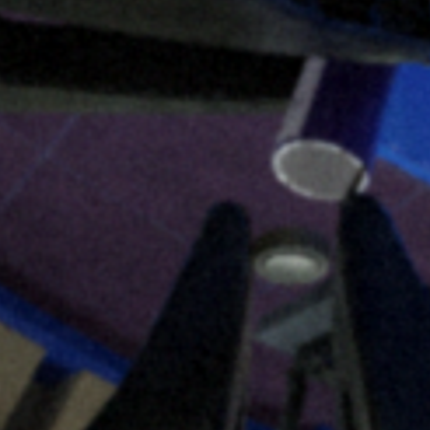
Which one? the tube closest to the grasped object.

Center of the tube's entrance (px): (320, 171)
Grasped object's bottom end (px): (291, 245)
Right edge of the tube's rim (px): (361, 182)
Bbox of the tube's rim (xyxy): [278, 144, 361, 196]
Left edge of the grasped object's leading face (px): (253, 241)
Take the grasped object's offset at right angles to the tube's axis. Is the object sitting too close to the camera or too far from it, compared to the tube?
Too close
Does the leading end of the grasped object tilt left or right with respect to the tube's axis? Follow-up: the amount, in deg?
Left, 14 degrees
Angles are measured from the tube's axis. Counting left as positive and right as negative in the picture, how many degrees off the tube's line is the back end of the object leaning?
-14°
